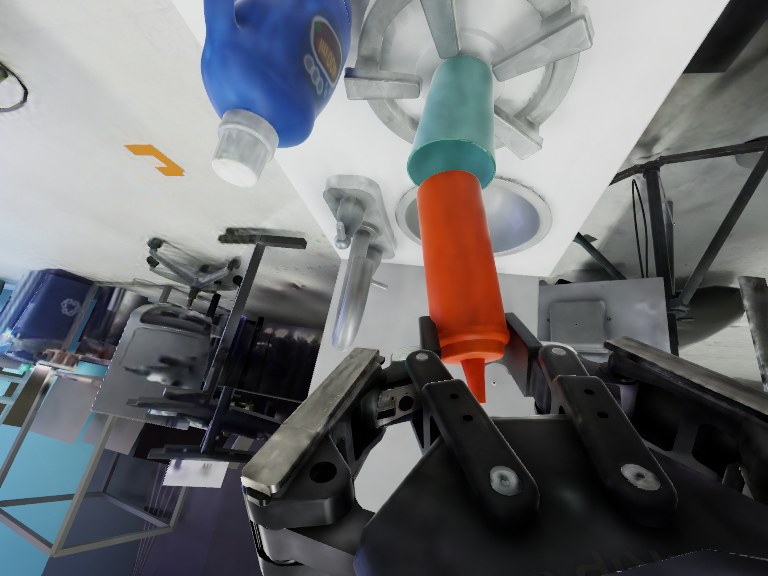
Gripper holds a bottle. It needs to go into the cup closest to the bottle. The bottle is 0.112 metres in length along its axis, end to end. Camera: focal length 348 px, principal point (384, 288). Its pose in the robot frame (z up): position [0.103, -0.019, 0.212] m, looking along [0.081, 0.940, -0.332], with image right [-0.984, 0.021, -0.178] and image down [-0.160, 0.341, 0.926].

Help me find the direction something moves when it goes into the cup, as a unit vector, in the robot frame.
[0.00, 0.00, -1.00]
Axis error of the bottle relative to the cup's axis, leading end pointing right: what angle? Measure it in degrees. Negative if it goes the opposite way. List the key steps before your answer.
Leading end at (447, 191)
50 mm back along its center line: (459, 272)
If it were straight, that would be at (436, 274)
The difference has a component of 23.0 px right
At about 2.04 px/mm, that's 23.0 / 2.04 = 11.3 mm
Its back end leans asin(11.3 / 50) = 13° that way, so its leading end points left
=> -13
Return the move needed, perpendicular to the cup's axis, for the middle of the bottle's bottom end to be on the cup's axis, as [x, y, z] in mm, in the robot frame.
[0.6, -2.9, 0.0]
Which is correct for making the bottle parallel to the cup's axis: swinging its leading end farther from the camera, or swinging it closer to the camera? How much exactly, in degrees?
Closer, 3°
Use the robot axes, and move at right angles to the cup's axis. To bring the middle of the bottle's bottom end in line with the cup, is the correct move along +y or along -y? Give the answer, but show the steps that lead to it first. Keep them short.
Move right ≈ -0.4 mm, along [-1.00, -0.06, 0.00]
Move farther from the camera ≈ -2.9 mm, along [-0.06, 1.00, 0.00]
y: -0.4 × -0.06 + -2.9 × 1.0 = -2.9 mm
=> -y
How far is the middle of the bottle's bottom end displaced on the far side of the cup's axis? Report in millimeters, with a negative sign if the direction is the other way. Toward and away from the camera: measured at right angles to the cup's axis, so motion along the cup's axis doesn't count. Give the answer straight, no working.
2.9
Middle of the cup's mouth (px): (450, 171)
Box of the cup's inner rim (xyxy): [408, 139, 493, 196]
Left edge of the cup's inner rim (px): (408, 167)
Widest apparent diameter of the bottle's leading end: 65 px
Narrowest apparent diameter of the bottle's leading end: 40 px
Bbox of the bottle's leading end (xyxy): [416, 168, 480, 210]
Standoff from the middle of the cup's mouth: 11.0 mm
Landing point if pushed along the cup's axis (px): (450, 174)
